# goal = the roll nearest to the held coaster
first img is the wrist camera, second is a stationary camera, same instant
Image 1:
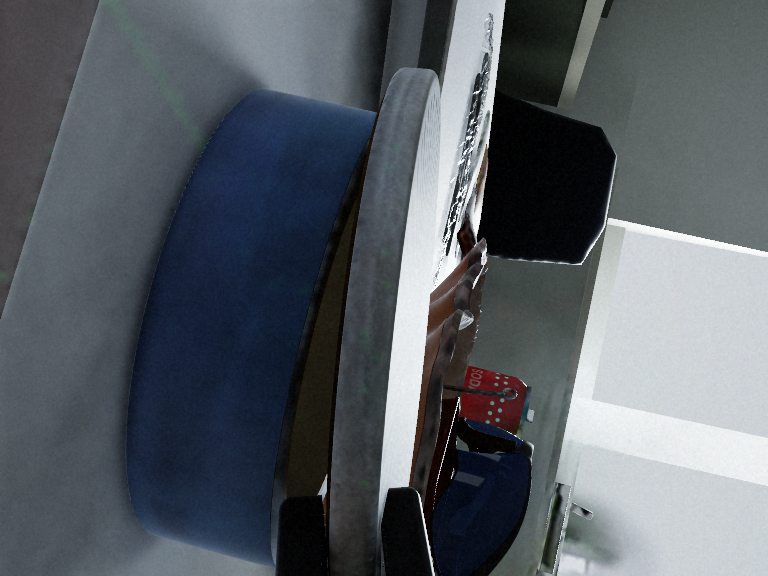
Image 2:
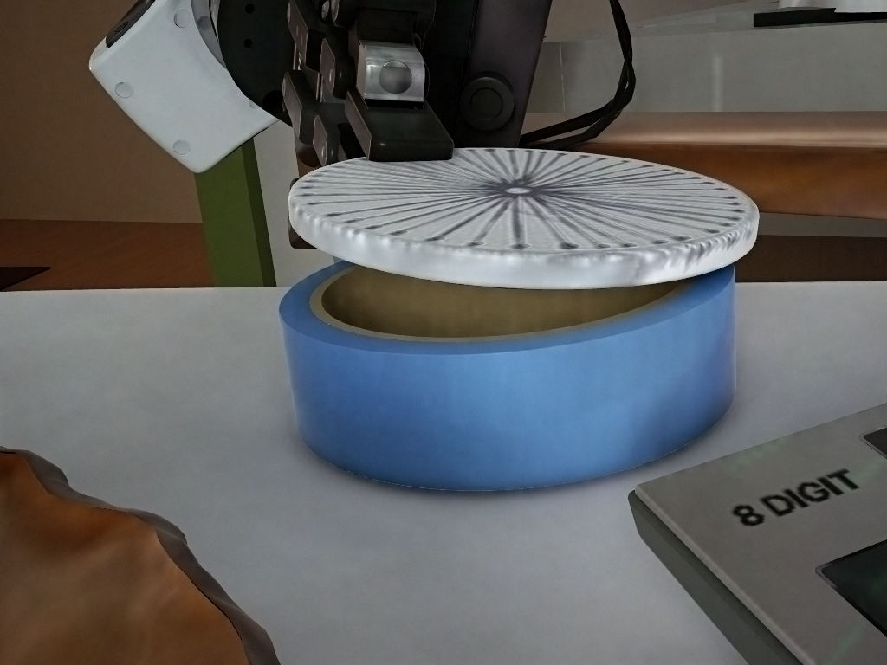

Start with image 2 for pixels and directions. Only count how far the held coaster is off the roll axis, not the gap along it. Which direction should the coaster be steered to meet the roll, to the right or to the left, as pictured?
It should be steered to the left.

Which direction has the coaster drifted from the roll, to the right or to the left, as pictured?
It has drifted to the right.

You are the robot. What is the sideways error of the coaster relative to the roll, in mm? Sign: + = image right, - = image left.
+4.6 mm

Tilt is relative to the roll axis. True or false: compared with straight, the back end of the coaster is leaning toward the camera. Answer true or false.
true

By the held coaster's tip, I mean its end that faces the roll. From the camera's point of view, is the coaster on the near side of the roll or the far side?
The far side.

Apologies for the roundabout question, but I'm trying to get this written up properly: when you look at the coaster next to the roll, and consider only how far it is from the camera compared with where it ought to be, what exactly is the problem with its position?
It's too far from the camera

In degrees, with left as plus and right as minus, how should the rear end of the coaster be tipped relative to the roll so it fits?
+7°

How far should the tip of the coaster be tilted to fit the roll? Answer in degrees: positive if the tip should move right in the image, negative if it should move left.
+7°

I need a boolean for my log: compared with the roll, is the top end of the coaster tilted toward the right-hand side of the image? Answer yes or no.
yes
